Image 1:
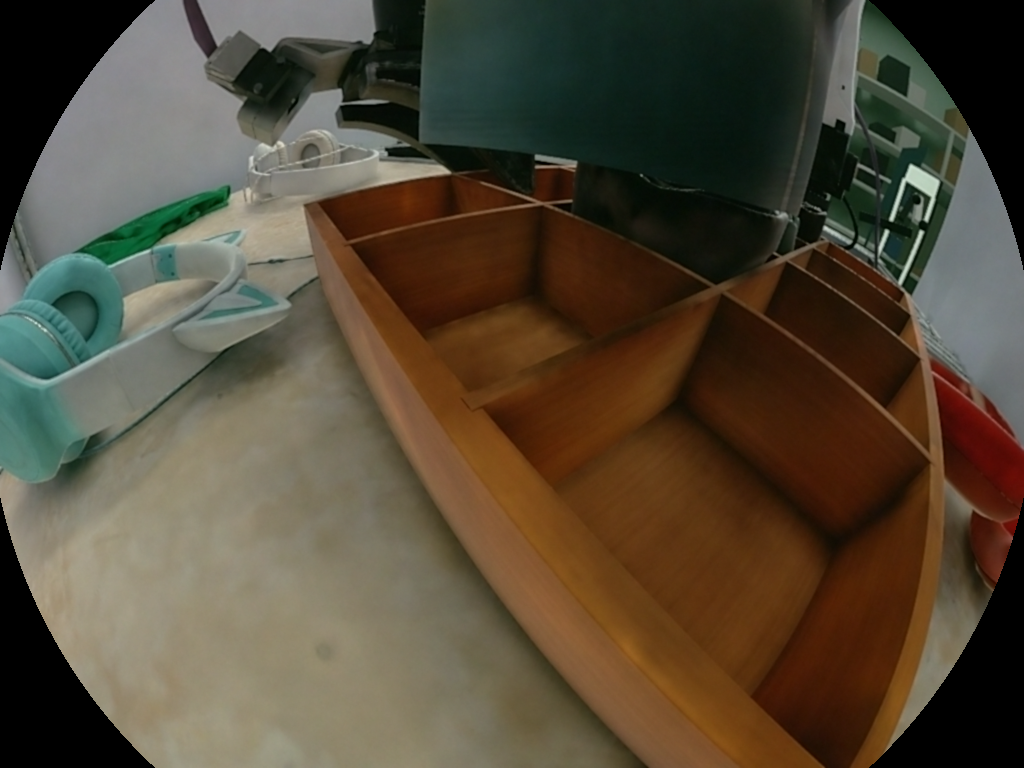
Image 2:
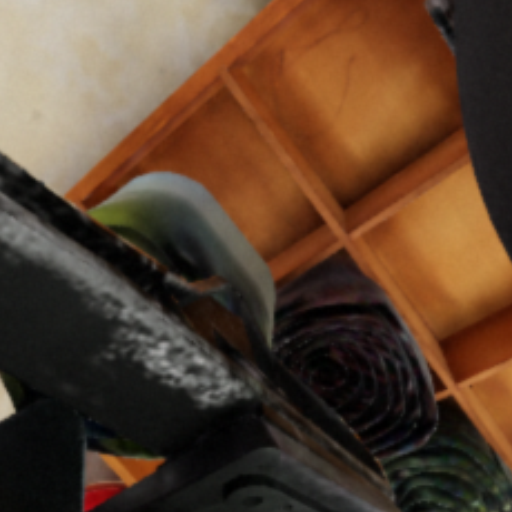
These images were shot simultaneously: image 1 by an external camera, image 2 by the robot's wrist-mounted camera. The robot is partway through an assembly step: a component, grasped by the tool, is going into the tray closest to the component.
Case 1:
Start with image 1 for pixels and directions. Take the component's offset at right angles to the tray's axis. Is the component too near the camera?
Yes
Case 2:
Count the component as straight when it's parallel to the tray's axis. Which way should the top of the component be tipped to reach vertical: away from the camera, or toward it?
toward
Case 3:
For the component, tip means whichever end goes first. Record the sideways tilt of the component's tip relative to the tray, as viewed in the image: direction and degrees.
Left, 2°
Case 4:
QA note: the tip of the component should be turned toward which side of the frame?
Right
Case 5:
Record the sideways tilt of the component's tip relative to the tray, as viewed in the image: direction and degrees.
Left, 2°
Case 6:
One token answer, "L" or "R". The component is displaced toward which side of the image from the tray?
R
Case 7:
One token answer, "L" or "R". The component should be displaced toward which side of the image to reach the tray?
L
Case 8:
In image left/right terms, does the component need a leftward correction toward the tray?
Yes
